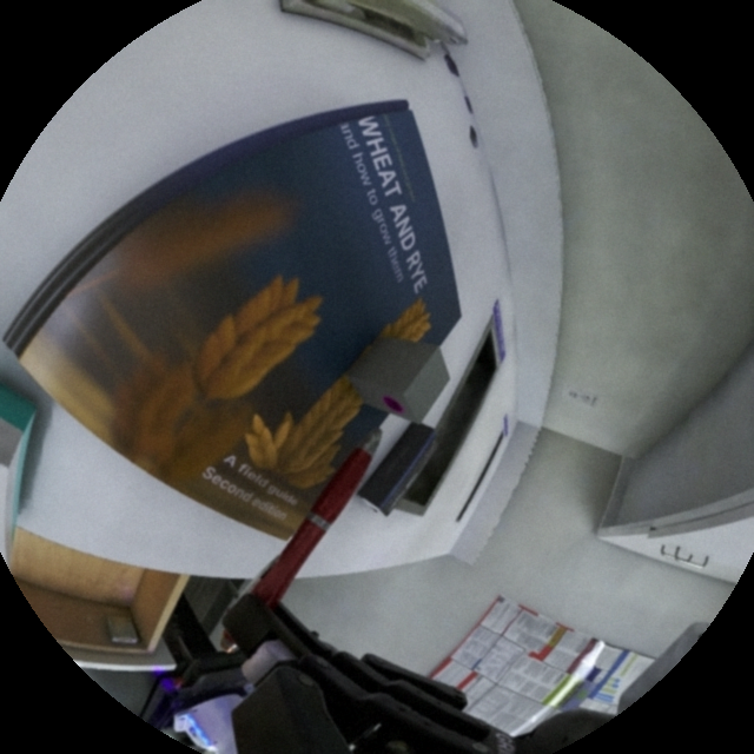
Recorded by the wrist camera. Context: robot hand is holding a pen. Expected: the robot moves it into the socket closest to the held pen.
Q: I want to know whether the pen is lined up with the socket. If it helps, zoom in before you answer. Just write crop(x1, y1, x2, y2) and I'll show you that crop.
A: crop(310, 370, 450, 510)
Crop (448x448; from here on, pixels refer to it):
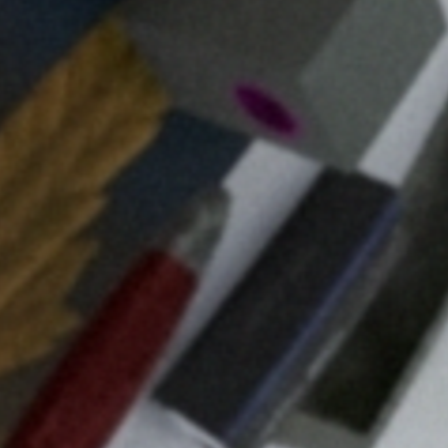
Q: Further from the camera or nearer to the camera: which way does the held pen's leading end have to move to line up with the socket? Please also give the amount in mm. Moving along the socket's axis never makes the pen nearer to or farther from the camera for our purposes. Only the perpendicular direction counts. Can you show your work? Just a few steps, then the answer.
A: Leading end at (222, 191), socket at (266, 111)
Gap along the axis ≈ 15.4 mm
Pushed straight in, it lands at (276, 119)
Its miss has a component of 0.0 px further from the camera
Scale that way ≈ 2.16 px/mm
Offset = 0.0 / 2.16 = 0.0 mm
Answer: 0.0 mm
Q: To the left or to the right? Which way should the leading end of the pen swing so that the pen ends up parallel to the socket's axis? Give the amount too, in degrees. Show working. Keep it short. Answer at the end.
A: Leading end at (222, 191)
30 mm back along its center line: (121, 345)
If it were straight, that would be at (106, 340)
The difference has a component of 13.7 px to the right
At about 6.69 px/mm, that's 13.7 / 6.69 = 2.0 mm
Its tail end leans asin(2.0 / 30) = 4° that way, so its leading end points to the left
Answer: Right, 4°
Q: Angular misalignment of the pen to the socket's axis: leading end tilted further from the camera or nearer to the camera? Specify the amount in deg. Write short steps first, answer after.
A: If it were straight, the pen would be seen about 75° from end-on
It's seen about 66° from end-on
Its tail end leans 75 - 66 = 9° nearer to the camera, so its leading end points further from the camera
Answer: Further, 9°
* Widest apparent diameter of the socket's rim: 69 px
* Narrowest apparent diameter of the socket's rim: 25 px
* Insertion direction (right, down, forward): [0.58, -0.71, 0.40]
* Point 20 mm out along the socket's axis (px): (194, 205)
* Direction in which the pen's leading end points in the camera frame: [0.50, -0.68, 0.54]
